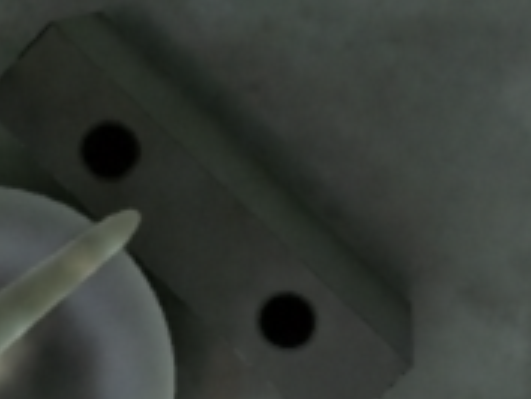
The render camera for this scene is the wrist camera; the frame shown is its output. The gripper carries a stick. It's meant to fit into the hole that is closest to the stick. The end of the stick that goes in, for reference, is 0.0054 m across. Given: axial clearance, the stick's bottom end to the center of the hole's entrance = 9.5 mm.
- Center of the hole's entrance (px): (108, 151)
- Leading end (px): (134, 216)
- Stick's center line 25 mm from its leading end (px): (106, 238)
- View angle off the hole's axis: 12 degrees
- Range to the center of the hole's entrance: 31.3 cm
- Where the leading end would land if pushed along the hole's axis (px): (141, 208)
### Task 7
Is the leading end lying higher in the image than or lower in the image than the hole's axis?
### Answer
Lower
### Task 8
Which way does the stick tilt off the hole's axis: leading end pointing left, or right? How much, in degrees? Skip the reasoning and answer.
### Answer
2 degrees right
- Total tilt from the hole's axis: 2 degrees
